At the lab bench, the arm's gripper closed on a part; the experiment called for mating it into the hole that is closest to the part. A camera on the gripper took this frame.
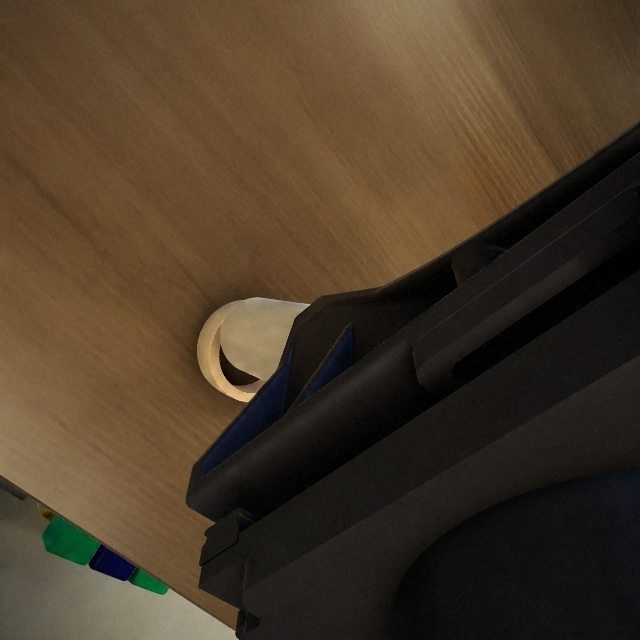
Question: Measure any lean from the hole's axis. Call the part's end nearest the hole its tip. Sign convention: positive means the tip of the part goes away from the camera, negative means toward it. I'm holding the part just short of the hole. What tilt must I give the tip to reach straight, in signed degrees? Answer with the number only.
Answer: -4.6
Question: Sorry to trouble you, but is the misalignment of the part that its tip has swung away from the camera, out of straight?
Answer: Yes
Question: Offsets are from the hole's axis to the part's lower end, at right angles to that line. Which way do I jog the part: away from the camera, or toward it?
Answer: away
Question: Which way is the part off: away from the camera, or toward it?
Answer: toward
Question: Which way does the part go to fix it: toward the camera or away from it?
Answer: Away from the camera, 6.8 mm.
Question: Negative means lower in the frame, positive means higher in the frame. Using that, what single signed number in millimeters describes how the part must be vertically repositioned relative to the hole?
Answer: -6.4 mm
